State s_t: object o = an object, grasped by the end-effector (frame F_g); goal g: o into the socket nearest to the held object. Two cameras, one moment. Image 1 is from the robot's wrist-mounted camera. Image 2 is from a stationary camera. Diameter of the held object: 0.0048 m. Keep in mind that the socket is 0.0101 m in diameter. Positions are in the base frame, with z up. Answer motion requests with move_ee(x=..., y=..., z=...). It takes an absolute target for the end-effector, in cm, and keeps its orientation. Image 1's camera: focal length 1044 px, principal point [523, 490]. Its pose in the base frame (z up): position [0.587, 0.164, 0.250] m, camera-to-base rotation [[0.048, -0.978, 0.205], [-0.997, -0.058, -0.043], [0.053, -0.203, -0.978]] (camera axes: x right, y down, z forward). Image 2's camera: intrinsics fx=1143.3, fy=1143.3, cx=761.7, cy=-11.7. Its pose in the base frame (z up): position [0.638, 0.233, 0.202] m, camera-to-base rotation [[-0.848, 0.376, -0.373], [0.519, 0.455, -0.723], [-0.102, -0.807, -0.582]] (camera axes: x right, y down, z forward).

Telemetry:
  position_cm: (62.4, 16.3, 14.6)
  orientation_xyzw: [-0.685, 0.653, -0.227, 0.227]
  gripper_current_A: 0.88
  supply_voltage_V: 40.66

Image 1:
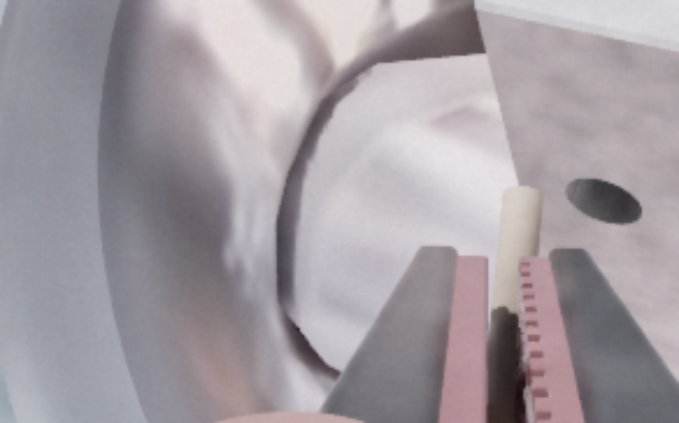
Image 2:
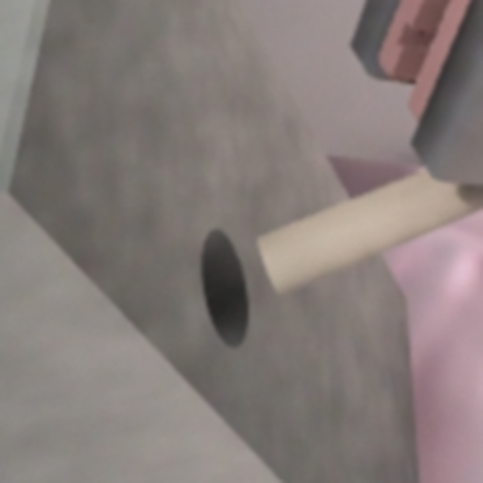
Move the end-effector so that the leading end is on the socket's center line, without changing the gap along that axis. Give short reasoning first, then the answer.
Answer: Now at (62.4, 16.3, 14.6)
Move by (-0.2, -0.8, -0.9)
x: 62.4 - 0.2 = 62.2
y: 16.3 - 0.8 = 15.5
z: 14.6 - 0.9 = 13.7
=> move_ee(x=62.2, y=15.5, z=13.7)
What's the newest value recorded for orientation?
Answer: [-0.685, 0.653, -0.227, 0.227]
